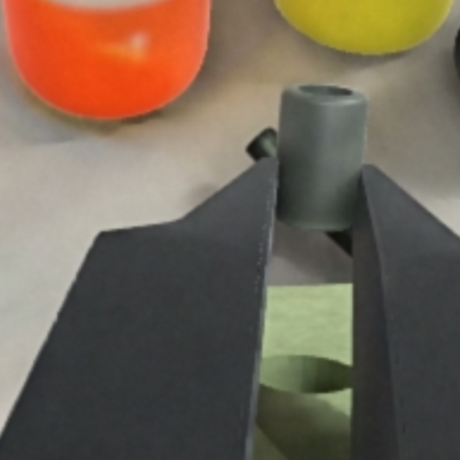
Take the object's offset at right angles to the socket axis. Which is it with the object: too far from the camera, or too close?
Too far from the camera, 5 mm.
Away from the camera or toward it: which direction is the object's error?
Away from the camera.
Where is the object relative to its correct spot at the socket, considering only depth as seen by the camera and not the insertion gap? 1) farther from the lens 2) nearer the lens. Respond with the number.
1
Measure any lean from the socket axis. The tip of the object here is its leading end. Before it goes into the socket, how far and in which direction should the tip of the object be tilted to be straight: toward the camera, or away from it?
9° toward the camera
